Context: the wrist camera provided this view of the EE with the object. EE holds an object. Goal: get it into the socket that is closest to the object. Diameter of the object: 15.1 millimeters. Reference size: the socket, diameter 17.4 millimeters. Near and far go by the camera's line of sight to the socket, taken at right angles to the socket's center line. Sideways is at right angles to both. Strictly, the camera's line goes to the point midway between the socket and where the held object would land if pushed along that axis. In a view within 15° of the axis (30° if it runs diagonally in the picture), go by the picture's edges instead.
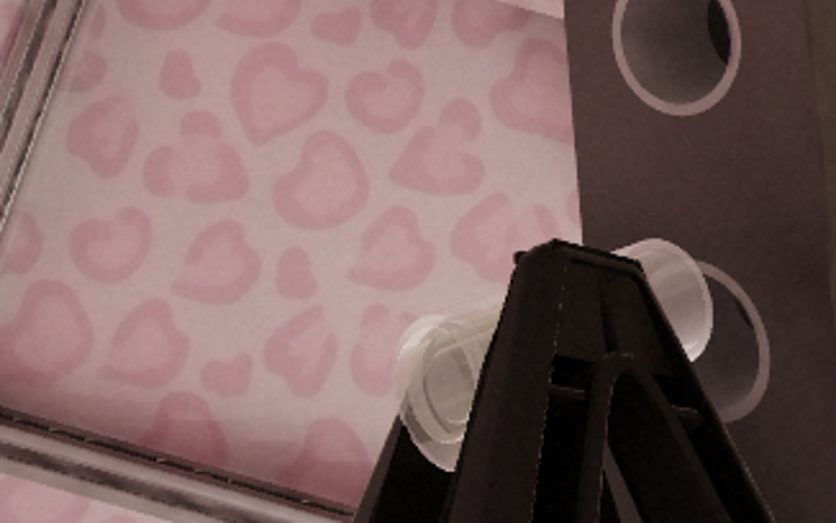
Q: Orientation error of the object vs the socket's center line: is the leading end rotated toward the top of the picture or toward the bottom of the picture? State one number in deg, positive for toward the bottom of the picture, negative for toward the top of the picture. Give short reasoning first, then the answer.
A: Leading end at (664, 301)
30 mm back along its center line: (485, 371)
If it were straight, that would be at (498, 389)
The difference has a component of 22.0 px toward the top of the picture
At about 10.31 px/mm, that's 22.0 / 10.31 = 2.1 mm
Its back end leans asin(2.1 / 30) = 4° that way, so its leading end points toward the bottom of the picture
So: 4
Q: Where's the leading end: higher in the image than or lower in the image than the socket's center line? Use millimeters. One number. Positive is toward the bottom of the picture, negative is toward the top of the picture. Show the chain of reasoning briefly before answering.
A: Leading end at (664, 301), socket at (700, 340)
Gap along the axis ≈ 6.0 mm
Pushed straight in, it lands at (690, 286)
Its miss has a component of 50.9 px toward the top of the picture
Scale that way ≈ 8.32 px/mm
Offset = 50.9 / 8.32 = 6.1 mm
So: -6.1
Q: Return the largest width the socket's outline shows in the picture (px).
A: 146
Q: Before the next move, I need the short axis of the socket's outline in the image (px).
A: 105
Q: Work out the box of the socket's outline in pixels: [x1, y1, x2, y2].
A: [645, 271, 759, 410]
